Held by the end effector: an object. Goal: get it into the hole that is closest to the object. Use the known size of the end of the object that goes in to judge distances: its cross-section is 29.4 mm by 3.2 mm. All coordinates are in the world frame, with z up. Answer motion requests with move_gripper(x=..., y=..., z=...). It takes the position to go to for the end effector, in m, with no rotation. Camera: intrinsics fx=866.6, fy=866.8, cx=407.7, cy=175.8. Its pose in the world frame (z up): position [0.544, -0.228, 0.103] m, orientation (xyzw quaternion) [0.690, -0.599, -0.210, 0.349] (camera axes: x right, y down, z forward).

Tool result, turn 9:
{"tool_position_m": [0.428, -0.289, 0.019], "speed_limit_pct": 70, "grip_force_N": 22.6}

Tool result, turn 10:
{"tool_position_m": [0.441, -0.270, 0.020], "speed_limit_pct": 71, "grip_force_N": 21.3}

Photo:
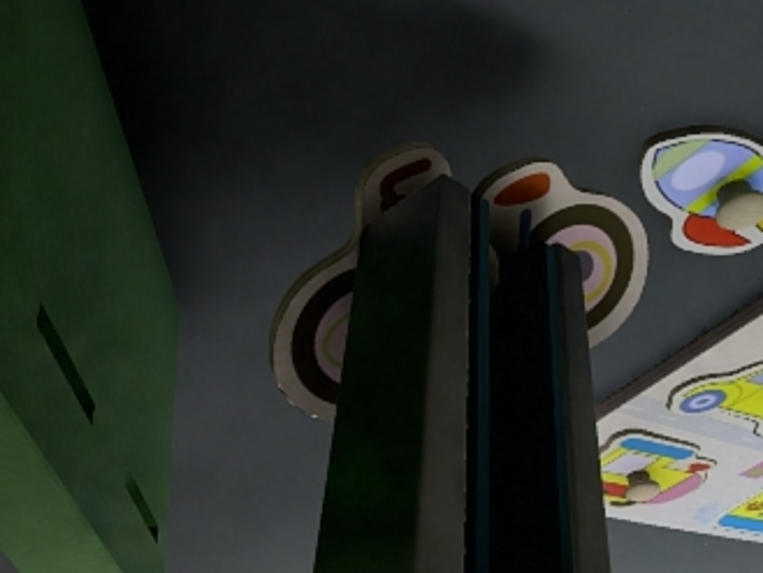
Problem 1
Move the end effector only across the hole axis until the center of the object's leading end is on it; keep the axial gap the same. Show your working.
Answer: Now at [0.441, -0.270, 0.020]
Move by [0.003, 0.001, 0.000]
x: 0.441 + 0.003 = 0.444
y: -0.270 + 0.001 = -0.269
z: 0.020 + 0.000 = 0.020
Final answer: move_gripper(x=0.444, y=-0.269, z=0.020)
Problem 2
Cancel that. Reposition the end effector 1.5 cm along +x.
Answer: move_gripper(x=0.456, y=-0.270, z=0.020)
